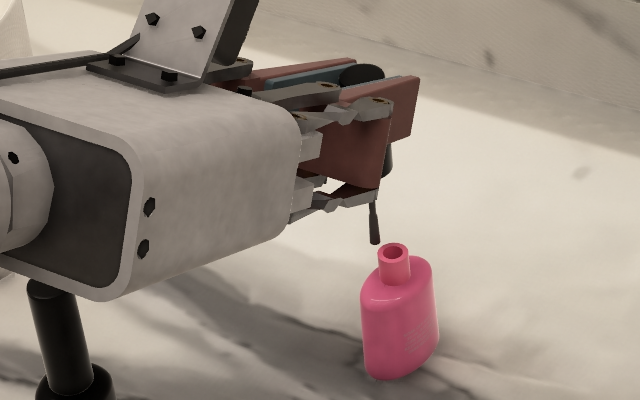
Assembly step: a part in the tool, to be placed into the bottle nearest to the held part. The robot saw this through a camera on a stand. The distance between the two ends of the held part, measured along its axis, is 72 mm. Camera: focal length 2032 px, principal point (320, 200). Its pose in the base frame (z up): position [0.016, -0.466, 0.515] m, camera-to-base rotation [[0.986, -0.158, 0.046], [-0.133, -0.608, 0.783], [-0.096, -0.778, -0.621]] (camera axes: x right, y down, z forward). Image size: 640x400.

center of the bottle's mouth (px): (392, 252)
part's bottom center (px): (375, 241)
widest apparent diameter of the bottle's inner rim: 20 px
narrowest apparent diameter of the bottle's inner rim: 13 px
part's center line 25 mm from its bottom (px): (370, 186)
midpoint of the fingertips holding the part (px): (373, 97)
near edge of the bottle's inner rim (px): (393, 259)
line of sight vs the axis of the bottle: 50 deg
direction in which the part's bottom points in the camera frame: [0.08, 0.79, 0.61]
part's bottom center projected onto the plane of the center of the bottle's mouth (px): (375, 243)
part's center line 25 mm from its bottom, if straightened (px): (369, 187)
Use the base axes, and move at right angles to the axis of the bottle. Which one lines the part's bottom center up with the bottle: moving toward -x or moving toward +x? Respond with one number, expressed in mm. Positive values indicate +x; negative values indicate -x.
5.3
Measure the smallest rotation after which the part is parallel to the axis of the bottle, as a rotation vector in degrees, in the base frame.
[1, -1, 0]
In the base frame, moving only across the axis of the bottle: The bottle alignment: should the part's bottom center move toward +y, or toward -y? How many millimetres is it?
6.6 mm -y
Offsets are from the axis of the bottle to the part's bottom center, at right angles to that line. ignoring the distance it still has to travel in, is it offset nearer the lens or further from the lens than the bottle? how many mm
further from the lens, 6.0 mm
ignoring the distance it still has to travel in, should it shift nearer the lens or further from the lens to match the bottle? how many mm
nearer the lens, 6.0 mm
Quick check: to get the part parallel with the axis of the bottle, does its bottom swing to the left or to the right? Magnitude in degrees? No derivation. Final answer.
1 deg right
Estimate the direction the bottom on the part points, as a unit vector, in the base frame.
[-0.02, -0.01, -1.00]
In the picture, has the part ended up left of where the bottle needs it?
Yes
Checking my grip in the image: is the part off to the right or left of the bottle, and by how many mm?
Left, 5.9 mm
